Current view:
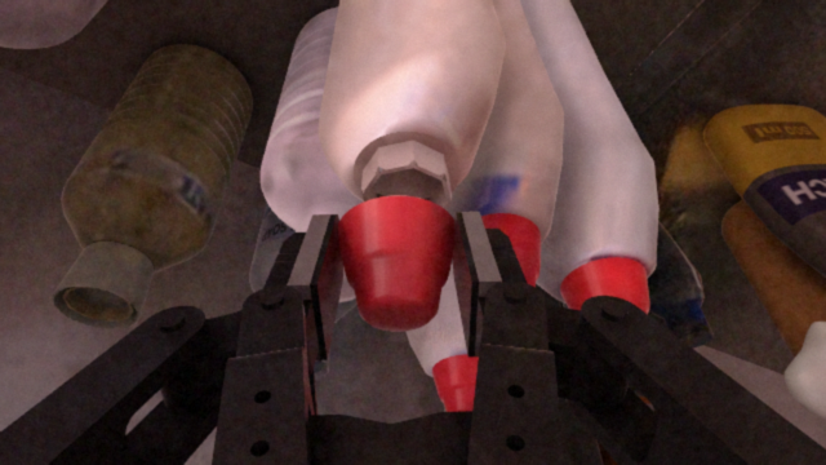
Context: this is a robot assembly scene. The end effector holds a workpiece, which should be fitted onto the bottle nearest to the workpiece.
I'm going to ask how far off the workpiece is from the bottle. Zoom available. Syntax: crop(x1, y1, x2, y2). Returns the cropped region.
crop(260, 130, 520, 390)
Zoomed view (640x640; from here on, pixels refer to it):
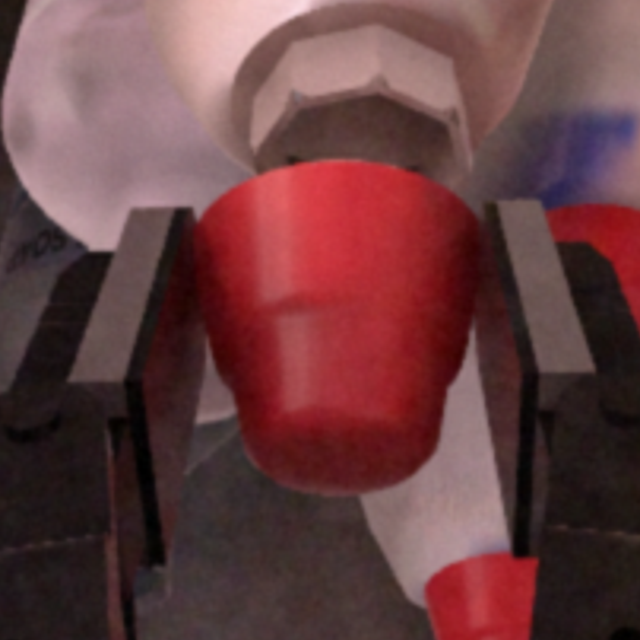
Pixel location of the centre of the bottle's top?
[363, 169]
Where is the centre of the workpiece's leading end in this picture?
[337, 246]
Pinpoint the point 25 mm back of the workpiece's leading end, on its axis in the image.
[341, 436]
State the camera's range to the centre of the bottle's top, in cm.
15.5 cm
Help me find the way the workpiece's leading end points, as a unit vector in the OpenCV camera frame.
[-0.03, -0.82, 0.57]
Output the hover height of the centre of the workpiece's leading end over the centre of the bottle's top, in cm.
1.34 cm
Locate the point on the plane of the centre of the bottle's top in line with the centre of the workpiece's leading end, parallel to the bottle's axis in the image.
[337, 168]
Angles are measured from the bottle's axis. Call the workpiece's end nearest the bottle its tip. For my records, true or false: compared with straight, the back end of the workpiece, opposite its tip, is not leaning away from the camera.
False
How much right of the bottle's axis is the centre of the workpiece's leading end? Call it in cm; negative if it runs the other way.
-0.33
